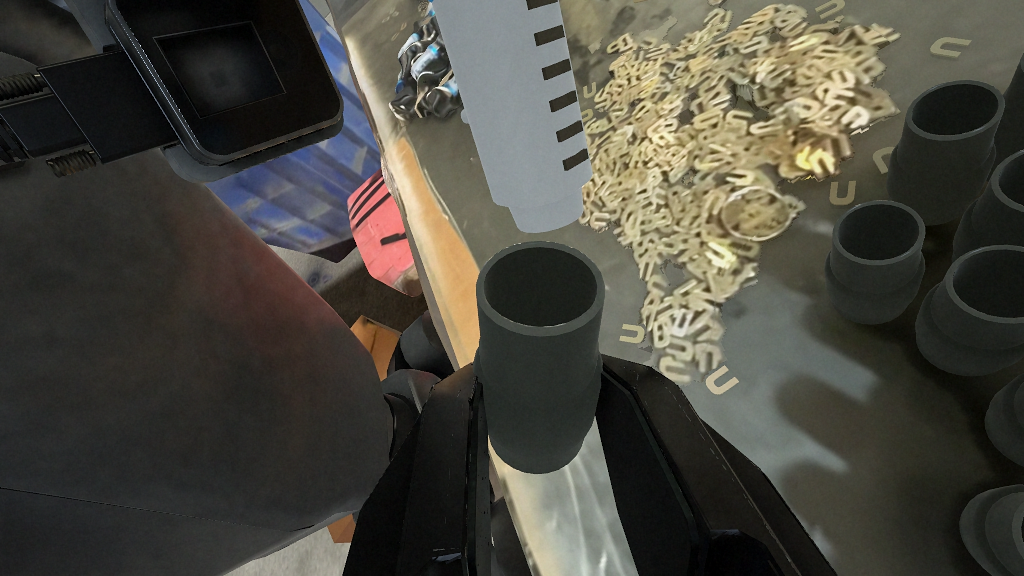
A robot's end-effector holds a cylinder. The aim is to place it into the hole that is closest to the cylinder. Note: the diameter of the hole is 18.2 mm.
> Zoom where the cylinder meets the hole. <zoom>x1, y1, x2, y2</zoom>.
<zoom>350, 0, 910, 560</zoom>
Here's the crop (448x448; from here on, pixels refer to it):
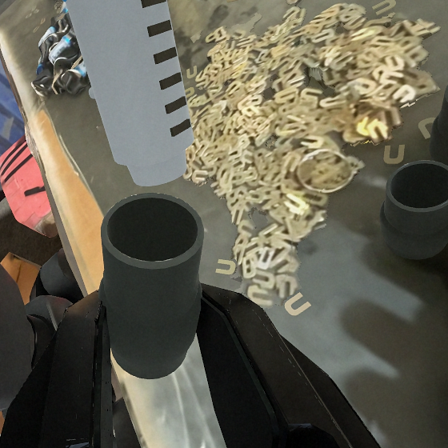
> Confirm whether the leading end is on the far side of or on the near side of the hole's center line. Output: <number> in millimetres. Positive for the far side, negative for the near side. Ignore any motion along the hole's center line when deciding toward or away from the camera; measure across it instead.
2.4
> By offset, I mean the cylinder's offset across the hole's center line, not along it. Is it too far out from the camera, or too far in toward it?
Too far out from the camera, 2.4 mm.
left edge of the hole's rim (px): (106, 224)
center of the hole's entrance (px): (152, 225)
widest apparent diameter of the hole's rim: 92 px
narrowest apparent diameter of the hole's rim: 64 px
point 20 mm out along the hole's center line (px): (153, 137)
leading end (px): (160, 174)
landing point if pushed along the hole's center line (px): (158, 217)
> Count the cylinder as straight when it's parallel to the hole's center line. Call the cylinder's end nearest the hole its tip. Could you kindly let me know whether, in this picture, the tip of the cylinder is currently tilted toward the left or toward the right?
The tip is tilted toward the right.
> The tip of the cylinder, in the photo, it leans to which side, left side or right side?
right
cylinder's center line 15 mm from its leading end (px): (139, 91)
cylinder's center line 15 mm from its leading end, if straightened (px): (162, 95)
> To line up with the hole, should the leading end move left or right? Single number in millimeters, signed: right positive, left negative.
-1.3
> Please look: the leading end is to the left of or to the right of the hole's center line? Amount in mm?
1.3 mm right
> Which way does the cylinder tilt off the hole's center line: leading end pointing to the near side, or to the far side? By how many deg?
16° to the near side
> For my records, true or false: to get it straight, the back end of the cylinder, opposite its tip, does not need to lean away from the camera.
True
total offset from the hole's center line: 2.7 mm
